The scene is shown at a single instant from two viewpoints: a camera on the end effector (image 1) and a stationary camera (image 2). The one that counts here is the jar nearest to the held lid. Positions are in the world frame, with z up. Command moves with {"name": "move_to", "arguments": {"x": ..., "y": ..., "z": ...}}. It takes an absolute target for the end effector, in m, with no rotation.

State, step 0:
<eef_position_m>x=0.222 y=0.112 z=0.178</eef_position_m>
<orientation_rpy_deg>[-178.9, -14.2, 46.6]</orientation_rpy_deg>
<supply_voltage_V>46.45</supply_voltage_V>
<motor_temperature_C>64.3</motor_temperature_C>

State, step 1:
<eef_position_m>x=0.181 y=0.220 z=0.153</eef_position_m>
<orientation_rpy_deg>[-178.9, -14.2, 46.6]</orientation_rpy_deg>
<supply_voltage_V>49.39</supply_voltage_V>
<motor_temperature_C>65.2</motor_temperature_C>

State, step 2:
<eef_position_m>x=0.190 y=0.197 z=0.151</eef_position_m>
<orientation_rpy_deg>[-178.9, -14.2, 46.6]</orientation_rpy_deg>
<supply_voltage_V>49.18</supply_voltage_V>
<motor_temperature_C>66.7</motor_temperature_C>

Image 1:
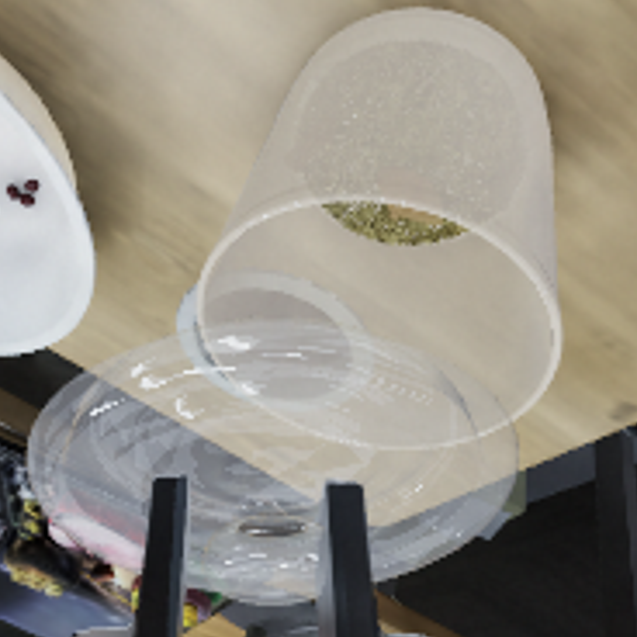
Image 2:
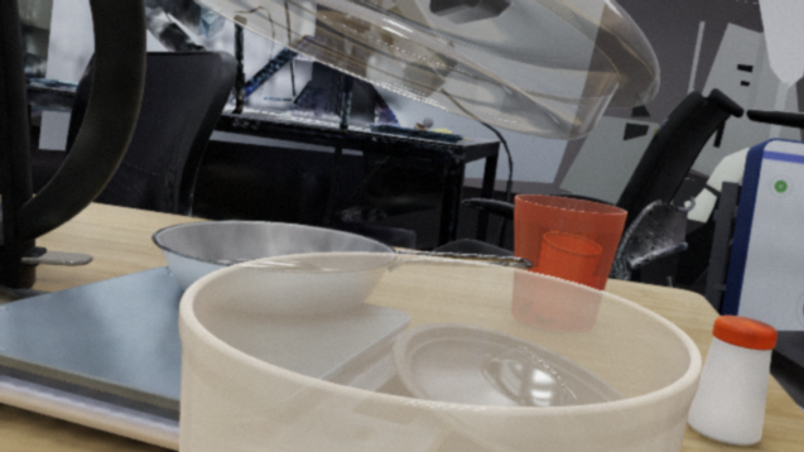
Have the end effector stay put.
{"name": "move_to", "arguments": {"x": 0.190, "y": 0.197, "z": 0.151}}

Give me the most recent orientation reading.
[-178.9, -14.2, 46.6]

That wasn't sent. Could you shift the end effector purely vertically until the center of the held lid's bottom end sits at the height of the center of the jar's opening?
{"name": "move_to", "arguments": {"x": 0.190, "y": 0.197, "z": 0.111}}

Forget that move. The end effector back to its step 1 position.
{"name": "move_to", "arguments": {"x": 0.181, "y": 0.220, "z": 0.153}}
